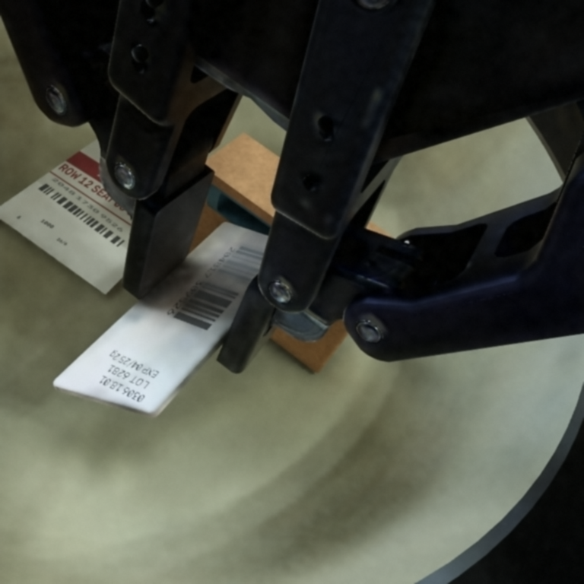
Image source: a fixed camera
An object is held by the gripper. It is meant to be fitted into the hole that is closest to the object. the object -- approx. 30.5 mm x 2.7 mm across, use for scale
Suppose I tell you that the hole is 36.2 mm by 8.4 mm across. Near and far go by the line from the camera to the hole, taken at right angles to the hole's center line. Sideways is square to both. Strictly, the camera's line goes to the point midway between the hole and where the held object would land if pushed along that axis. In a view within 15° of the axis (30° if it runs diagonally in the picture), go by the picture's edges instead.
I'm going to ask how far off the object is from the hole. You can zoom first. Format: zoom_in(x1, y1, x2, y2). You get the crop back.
zoom_in(0, 160, 340, 500)
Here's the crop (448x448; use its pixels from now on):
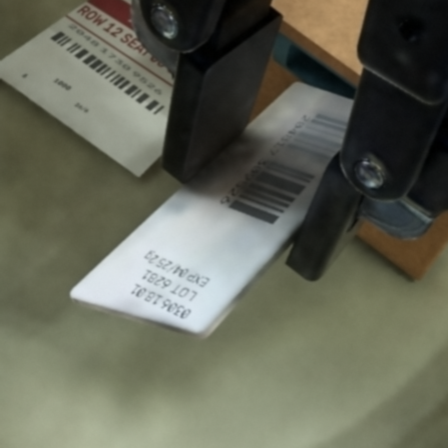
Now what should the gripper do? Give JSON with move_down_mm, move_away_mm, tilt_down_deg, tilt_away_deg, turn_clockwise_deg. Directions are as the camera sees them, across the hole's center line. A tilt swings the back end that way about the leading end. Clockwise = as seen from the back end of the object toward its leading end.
{"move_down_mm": -0.6, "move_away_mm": 0.3, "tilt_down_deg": -1, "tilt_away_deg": 1, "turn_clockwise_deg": 24}
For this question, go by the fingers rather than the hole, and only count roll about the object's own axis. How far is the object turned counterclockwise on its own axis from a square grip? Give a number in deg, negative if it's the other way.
26
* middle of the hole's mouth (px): (347, 97)
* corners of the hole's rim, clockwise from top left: (290, 41), (413, 131), (403, 151), (285, 65)
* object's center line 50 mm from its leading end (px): (201, 242)
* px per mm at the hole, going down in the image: 4.3
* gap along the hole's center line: 0.8 mm
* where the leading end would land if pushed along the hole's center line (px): (349, 98)
